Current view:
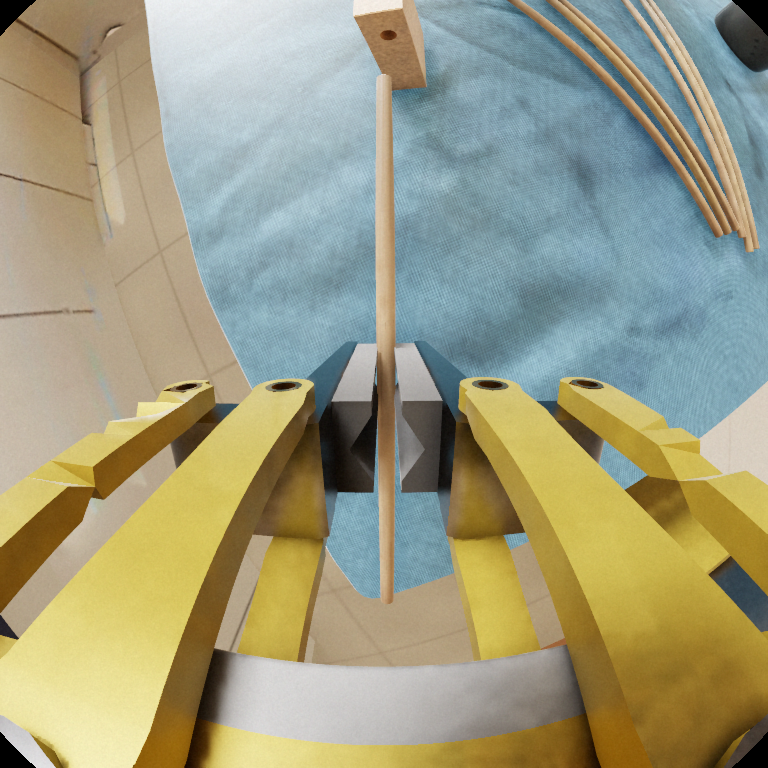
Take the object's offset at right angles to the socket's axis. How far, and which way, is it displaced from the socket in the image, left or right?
1.7 mm left

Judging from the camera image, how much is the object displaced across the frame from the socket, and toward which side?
1.7 mm toward the left

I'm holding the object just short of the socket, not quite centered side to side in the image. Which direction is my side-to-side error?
Leftward.

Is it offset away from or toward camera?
Toward

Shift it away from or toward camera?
Away

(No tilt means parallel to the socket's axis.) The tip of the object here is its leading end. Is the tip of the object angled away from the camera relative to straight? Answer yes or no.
no

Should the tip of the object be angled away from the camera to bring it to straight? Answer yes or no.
yes
